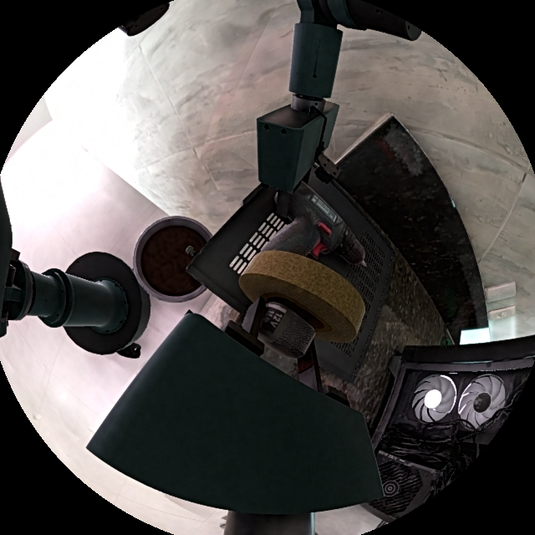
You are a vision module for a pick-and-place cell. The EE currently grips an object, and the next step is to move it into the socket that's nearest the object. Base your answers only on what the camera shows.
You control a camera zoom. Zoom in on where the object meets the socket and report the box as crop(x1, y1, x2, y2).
crop(230, 250, 360, 380)
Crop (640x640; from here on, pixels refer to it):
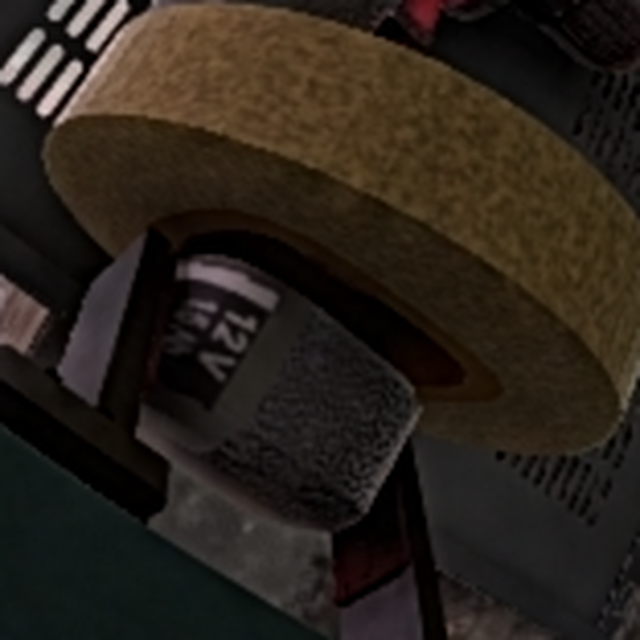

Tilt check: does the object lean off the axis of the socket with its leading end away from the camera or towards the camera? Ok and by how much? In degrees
away, 2°

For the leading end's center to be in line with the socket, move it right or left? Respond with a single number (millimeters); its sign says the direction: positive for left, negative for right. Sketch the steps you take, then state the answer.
Leading end at (287,335), socket at (314,316)
Gap along the axis ≈ 5.1 mm
Pushed straight in, it lands at (299,313)
Its miss has a component of 14.8 px left
Scale that way ≈ 5.2 px/mm
Offset = 14.8 / 5.2 = 2.8 mm
Answer: -2.8

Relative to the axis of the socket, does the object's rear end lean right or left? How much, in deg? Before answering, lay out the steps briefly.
Leading end at (287,335)
30 mm back along its center line: (204,468)
If it were straight, that would be at (210,472)
The difference has a component of 7.5 px left
At about 5.44 px/mm, that's 7.5 / 5.44 = 1.4 mm
Its rear end leans asin(1.4 / 30) = 3° that way, so its leading end points right
Answer: left, 3°
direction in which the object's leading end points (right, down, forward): [0.53, -0.73, 0.43]
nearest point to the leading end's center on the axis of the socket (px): (302,338)
